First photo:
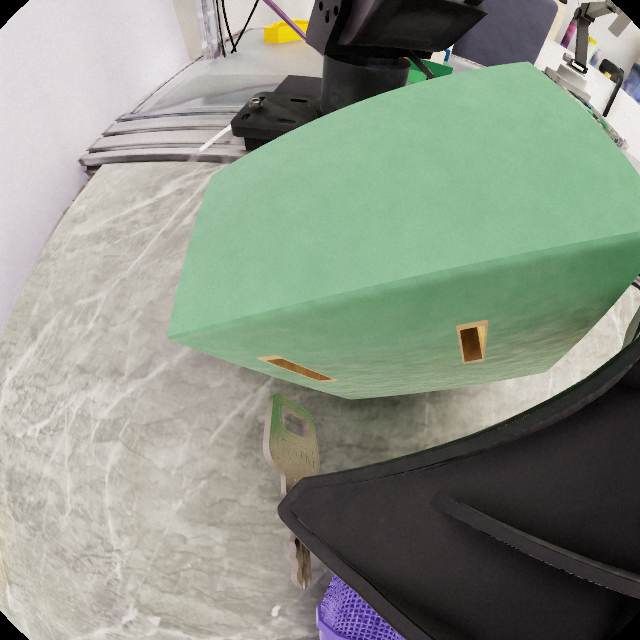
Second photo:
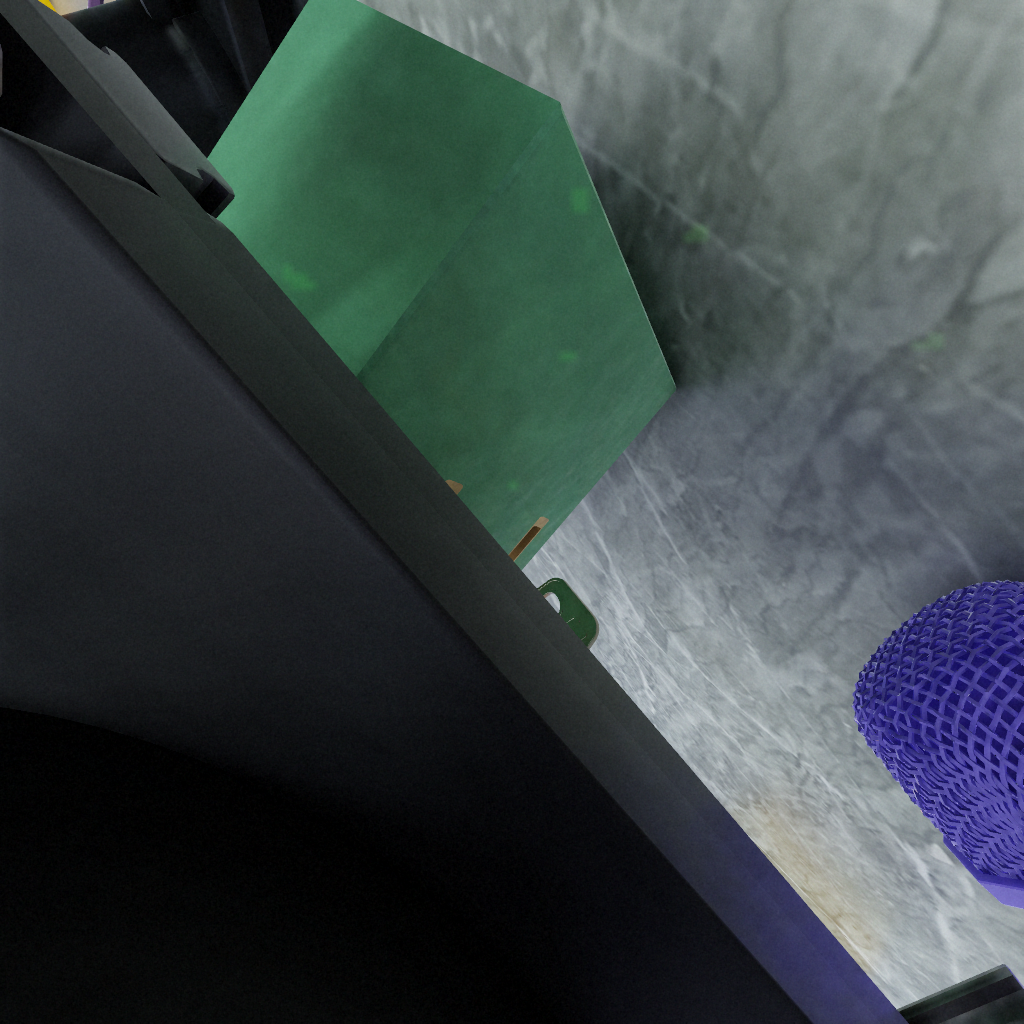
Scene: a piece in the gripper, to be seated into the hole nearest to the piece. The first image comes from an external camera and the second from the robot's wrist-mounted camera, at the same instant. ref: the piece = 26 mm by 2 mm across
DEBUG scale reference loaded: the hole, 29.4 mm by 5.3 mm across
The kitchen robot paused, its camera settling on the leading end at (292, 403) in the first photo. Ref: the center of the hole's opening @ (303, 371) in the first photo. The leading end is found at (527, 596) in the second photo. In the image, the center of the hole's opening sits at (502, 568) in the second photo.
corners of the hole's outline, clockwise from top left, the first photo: (264, 360), (281, 358), (333, 379), (319, 380)
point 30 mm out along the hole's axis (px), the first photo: (301, 474)
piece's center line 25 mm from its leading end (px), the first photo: (296, 490)
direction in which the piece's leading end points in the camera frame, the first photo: [-0.07, -0.77, 0.63]
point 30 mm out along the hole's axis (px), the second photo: (582, 650)
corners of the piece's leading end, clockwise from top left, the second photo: (495, 618), (556, 573), (560, 574), (499, 619)
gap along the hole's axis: 10 mm
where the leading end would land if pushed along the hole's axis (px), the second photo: (503, 572)
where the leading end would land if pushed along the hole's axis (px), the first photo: (293, 371)

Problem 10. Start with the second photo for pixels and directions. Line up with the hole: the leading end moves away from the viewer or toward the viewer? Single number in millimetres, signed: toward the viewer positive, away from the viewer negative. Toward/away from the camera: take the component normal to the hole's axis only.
3

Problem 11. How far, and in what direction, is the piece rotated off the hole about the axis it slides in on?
2 degrees clockwise

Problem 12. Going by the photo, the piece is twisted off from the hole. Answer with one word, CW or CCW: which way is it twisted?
CW

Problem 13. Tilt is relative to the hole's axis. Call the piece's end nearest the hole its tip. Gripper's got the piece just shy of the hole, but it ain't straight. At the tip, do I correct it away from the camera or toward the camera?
Toward
